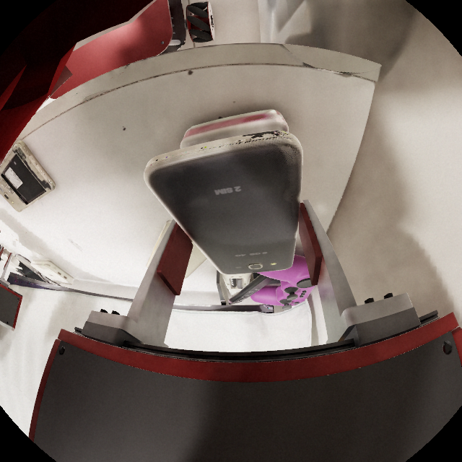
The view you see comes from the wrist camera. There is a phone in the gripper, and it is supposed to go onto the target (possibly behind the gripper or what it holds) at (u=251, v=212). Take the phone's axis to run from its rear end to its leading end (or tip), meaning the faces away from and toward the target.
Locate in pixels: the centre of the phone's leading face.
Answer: (243, 228)

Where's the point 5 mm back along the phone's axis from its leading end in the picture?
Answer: (243, 235)

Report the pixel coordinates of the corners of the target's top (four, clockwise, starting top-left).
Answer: (181, 147), (284, 125), (290, 250), (233, 257)

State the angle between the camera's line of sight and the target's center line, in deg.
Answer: 48°

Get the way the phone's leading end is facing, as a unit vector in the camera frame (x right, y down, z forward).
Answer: [0.00, -0.86, 0.51]

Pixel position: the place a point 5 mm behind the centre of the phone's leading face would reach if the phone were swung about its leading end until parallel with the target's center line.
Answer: (243, 234)

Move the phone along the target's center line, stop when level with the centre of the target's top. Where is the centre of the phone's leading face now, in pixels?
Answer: (242, 196)

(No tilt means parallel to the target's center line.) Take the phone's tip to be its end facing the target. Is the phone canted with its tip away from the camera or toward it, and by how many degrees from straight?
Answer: Tip toward the camera, 7°

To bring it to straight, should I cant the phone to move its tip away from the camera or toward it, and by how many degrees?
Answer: Tip away from the camera, 7°

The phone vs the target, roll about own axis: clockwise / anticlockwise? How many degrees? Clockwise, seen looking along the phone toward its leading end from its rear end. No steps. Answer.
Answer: Clockwise, 1°

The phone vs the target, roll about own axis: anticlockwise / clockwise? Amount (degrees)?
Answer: Clockwise, 1°

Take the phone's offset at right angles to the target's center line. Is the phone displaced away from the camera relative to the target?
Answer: No

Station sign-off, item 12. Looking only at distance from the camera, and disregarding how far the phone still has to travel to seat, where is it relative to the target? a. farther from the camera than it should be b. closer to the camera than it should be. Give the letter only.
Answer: b

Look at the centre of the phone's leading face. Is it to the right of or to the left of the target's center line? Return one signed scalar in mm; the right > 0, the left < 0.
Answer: -7

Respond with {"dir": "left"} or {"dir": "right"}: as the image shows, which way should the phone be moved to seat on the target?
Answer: {"dir": "right"}

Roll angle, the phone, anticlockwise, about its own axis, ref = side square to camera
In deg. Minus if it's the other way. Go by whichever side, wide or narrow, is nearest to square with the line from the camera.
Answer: 9

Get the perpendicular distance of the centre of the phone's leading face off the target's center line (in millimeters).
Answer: 20 mm
